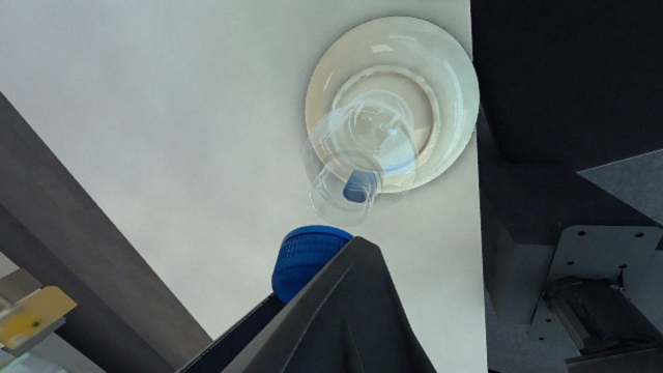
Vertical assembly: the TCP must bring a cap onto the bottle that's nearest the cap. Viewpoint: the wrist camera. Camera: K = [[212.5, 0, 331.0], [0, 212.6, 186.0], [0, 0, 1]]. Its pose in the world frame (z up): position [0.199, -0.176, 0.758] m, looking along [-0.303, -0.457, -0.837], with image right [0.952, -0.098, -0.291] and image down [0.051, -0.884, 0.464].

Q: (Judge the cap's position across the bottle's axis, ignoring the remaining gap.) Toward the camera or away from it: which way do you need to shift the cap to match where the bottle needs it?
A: Toward

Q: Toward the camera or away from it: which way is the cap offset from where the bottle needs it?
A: Away

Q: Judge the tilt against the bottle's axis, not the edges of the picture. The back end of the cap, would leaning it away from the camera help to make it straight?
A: No

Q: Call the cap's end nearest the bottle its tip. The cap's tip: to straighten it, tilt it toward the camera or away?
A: Away, by 6°.

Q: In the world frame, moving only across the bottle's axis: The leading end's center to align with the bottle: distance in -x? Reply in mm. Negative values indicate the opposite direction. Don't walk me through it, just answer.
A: -4.1

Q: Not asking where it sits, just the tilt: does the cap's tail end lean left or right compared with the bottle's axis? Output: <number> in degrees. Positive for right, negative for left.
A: 15

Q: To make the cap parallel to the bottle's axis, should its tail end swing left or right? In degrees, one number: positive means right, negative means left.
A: -15

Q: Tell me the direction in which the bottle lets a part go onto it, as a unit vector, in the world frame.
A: [0.00, 0.00, -1.00]

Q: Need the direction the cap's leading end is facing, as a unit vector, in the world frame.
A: [-0.19, 0.20, -0.96]

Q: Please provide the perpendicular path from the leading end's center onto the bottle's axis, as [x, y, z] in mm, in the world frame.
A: [4.1, 14.4, 0.0]

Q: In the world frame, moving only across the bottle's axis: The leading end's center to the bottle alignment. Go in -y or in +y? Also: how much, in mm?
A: +y, 14.4 mm
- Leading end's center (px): (322, 251)
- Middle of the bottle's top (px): (339, 201)
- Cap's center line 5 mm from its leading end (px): (320, 263)
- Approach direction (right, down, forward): [0.29, -0.46, 0.84]

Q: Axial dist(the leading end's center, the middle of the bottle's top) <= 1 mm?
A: No
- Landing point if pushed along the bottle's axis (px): (332, 228)
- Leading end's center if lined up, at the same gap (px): (328, 222)
